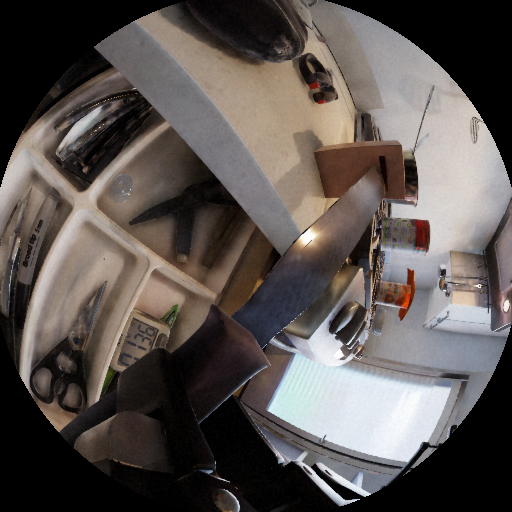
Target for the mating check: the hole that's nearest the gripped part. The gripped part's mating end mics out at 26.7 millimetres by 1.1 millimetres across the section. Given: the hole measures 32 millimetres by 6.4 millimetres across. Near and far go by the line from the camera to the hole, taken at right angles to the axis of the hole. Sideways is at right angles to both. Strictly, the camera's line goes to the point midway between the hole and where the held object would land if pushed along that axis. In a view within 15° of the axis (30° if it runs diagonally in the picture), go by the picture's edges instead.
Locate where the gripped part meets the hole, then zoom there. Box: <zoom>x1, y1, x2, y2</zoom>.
<zoom>340, 130, 440, 230</zoom>
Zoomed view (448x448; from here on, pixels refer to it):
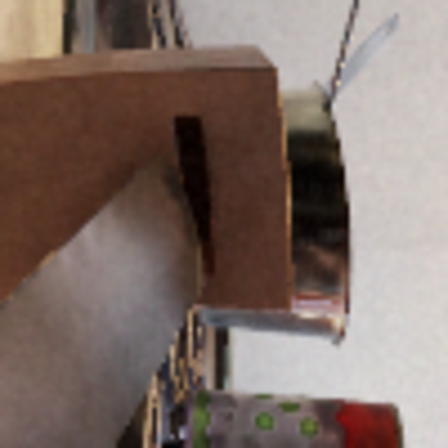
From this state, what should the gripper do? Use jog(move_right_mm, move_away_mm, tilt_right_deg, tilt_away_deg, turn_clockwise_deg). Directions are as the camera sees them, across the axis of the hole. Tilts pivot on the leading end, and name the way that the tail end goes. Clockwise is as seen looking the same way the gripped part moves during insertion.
jog(1.5, -1.8, 11, -2, 14)
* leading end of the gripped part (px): (188, 208)
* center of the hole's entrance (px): (195, 197)
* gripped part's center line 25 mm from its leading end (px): (160, 252)
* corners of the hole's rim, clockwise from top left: (169, 115), (202, 115), (216, 275), (186, 274)
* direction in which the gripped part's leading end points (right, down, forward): [0.69, -0.61, 0.39]
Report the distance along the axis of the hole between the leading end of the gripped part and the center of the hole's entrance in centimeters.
Can't tell exactly at this size: roughly 0 to 1.5 cm. A closer look would help.
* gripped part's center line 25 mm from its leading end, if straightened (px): (188, 250)
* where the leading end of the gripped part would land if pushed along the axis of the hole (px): (188, 205)
